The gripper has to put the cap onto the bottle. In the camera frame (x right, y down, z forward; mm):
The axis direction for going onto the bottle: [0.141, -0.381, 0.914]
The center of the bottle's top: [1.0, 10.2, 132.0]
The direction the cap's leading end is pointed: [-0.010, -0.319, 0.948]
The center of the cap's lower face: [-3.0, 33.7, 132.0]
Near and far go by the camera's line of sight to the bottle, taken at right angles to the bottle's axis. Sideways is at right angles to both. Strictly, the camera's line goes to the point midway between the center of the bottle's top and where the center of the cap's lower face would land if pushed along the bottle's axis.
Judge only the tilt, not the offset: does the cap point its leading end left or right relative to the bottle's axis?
Left

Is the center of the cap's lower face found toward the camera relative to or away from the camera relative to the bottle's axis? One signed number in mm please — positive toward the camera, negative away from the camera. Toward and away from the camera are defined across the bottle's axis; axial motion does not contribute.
-21.7

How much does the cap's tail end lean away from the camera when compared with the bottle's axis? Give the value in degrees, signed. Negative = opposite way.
-6.0
